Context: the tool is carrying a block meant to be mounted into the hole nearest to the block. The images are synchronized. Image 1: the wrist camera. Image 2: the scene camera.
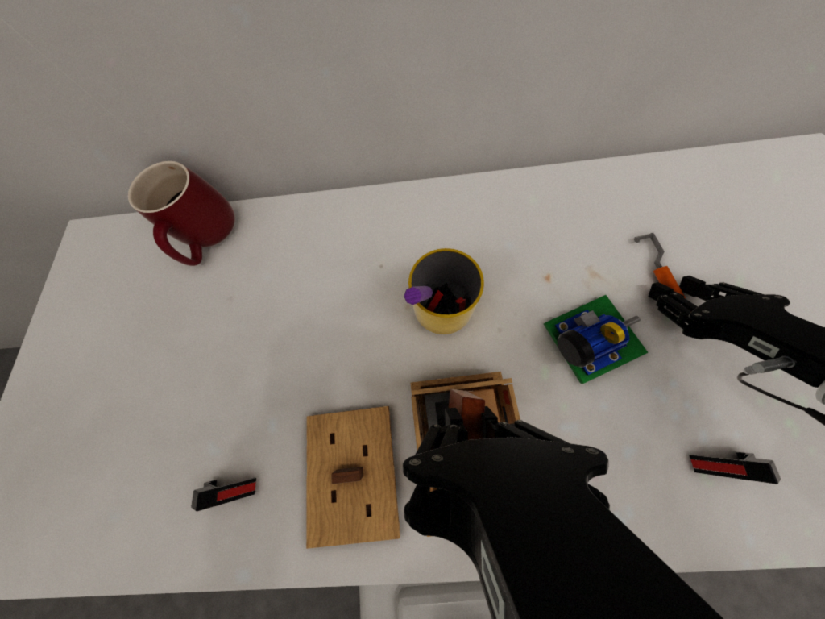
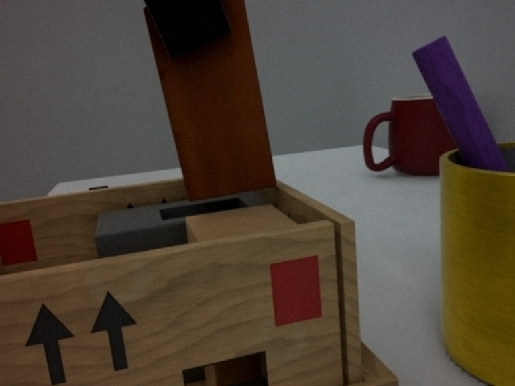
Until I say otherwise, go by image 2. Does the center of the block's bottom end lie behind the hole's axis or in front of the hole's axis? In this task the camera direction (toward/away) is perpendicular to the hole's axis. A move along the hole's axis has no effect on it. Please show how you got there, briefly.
Leading end at (233, 188), hole at (202, 208)
Gap along the axis ≈ 7.9 mm
Pushed straight in, it lands at (235, 211)
Its miss has a component of 6.4 px toward the viewer
Scale that way ≈ 0.72 px/mm
Offset = 6.4 / 0.72 = 8.9 mm
Final answer: In front

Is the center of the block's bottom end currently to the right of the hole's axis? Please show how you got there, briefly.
Leading end at (233, 188), hole at (202, 208)
Gap along the axis ≈ 7.9 mm
Pushed straight in, it lands at (235, 211)
Its miss has a component of 32.3 px to the right
Scale that way ≈ 2.94 px/mm
Offset = 32.3 / 2.94 = 11.0 mm
Final answer: Yes

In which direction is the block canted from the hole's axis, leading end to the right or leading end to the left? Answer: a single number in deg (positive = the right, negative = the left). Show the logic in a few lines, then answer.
Leading end at (233, 188)
30 mm back along its center line: (214, 97)
If it were straight, that would be at (223, 95)
The difference has a component of 9.4 px to the left
At about 3.2 px/mm, that's 9.4 / 3.2 = 2.9 mm
Its tail end leans asin(2.9 / 30) = 6° that way, so its leading end points to the right
Final answer: 6

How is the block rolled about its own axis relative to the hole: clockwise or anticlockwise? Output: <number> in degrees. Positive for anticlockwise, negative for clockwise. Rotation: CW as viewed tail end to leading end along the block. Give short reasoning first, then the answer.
Across its leading end, its midline runs from (190, 195) to (275, 180)
Matched to the hole, that would run from (191, 198) to (273, 177)
So it's rolled about 14° clockwise
Final answer: -14

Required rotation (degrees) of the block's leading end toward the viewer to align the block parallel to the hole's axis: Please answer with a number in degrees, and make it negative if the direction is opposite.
5

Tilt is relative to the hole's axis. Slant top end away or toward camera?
away

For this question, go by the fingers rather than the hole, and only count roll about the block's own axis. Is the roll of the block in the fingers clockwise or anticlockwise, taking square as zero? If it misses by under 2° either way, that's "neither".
Clockwise
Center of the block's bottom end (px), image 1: (457, 406)
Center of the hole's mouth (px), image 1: (446, 418)
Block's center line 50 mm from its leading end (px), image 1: (469, 418)
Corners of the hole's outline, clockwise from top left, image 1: (434, 402), (452, 400), (458, 436), (439, 438)
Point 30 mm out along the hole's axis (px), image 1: (447, 422)
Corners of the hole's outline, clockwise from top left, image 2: (158, 209), (238, 197), (249, 206), (162, 220)
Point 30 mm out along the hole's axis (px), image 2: (192, 122)
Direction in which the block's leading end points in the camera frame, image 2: [0.18, 0.93, 0.31]
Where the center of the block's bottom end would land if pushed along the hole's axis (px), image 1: (456, 406)

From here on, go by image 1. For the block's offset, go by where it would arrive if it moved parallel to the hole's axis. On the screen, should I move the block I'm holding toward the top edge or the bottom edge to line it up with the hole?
bottom

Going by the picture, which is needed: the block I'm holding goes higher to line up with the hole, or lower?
lower
